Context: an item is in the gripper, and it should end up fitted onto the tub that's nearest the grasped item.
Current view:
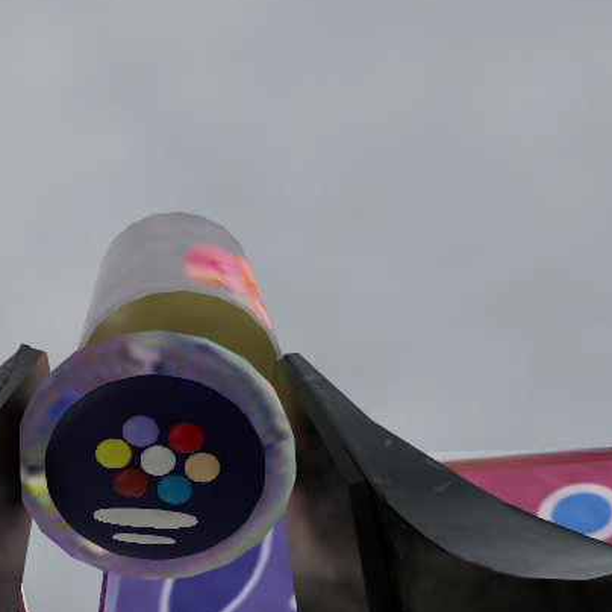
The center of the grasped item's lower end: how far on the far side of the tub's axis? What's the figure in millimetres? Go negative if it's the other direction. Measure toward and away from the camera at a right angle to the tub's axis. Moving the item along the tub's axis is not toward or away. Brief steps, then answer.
Leading end at (155, 452), tub at (178, 380)
Gap along the axis ≈ 25.0 mm
Pushed straight on, it lands at (155, 372)
Its miss has a component of 8.4 px nearer to the camera
Scale that way ≈ 4.04 px/mm
Offset = 8.4 / 4.04 = 2.1 mm
=> -2.1
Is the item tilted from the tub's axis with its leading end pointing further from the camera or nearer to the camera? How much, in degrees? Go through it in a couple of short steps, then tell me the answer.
Leading end at (155, 452)
10 mm back along its center line: (154, 489)
If it were straight, that would be at (154, 493)
The difference has a component of 3.5 px nearer to the camera
At about 4.72 px/mm, that's 3.5 / 4.72 = 0.7 mm
Its tail end leans asin(0.7 / 10) = 4° that way, so its leading end points further from the camera
=> further, 4°
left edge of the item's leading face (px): (19, 454)
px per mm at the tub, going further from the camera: 4.0
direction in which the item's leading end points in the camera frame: [0.02, -0.36, 0.93]
